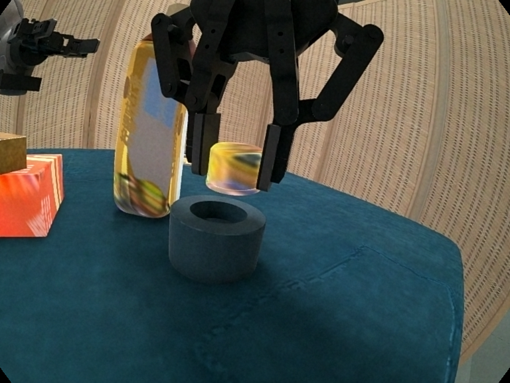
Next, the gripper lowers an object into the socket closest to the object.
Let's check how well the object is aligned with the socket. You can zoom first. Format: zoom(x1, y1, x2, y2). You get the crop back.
zoom(160, 110, 290, 240)
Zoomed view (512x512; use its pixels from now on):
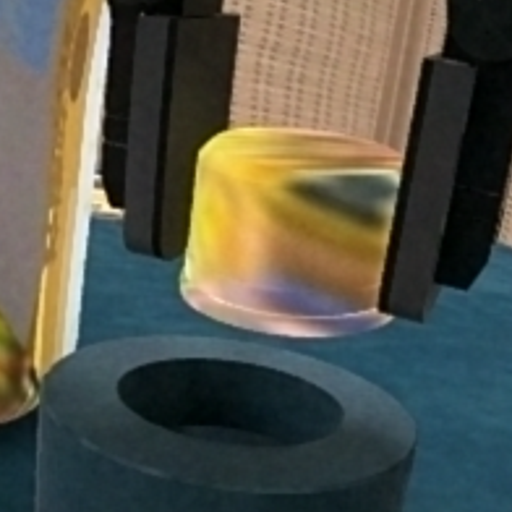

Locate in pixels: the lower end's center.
(290, 292)

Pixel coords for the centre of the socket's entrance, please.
(231, 397)

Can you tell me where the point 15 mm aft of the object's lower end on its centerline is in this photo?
(301, 202)

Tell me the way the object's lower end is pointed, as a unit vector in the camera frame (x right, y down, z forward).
[-0.15, 0.90, 0.40]

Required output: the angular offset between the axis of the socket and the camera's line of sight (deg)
68.3

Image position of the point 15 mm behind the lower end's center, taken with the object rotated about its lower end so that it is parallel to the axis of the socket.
(306, 200)

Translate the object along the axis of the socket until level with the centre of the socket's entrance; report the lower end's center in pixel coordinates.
(269, 414)

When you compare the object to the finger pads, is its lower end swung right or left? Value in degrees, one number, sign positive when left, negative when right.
-0.5

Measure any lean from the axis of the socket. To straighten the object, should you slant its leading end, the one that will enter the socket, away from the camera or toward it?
toward

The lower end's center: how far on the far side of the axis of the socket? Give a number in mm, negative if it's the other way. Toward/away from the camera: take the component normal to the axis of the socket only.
-5.1

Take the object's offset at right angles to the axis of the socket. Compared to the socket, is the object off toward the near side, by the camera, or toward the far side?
Toward the near side, 5.1 mm.

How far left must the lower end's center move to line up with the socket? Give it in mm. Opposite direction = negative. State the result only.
6.9

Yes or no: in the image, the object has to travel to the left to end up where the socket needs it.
Yes

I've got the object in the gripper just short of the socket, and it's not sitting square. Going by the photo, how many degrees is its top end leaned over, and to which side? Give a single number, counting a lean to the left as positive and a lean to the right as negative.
2.8°

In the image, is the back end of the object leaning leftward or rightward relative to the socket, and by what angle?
Leftward, 2.8°
